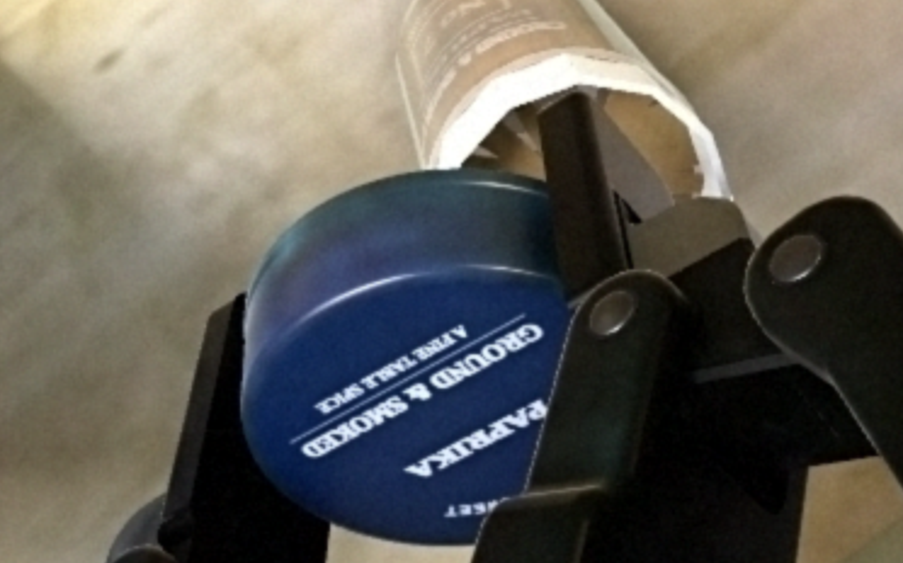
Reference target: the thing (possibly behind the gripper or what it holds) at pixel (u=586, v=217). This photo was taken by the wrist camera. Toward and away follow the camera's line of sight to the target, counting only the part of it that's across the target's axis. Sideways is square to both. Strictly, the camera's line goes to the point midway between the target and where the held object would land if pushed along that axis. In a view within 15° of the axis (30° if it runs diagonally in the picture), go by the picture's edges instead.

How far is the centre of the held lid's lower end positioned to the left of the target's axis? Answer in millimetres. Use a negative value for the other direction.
+22.6

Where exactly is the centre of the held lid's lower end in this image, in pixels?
[451, 320]

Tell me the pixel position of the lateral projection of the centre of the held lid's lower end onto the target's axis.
[644, 324]

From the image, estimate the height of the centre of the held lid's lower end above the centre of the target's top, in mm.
38.7 mm

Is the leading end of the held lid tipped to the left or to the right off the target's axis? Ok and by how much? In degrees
Right, 11 degrees

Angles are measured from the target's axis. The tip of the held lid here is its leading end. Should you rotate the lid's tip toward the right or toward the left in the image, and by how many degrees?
Toward the left, 11°

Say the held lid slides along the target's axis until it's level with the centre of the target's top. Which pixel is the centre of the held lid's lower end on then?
[425, 214]

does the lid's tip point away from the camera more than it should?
no

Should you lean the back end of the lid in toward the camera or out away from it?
toward

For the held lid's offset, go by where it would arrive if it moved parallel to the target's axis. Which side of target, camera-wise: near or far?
Near.

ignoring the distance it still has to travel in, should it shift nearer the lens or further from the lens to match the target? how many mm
further from the lens, 10.2 mm

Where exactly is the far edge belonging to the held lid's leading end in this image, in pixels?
[520, 440]
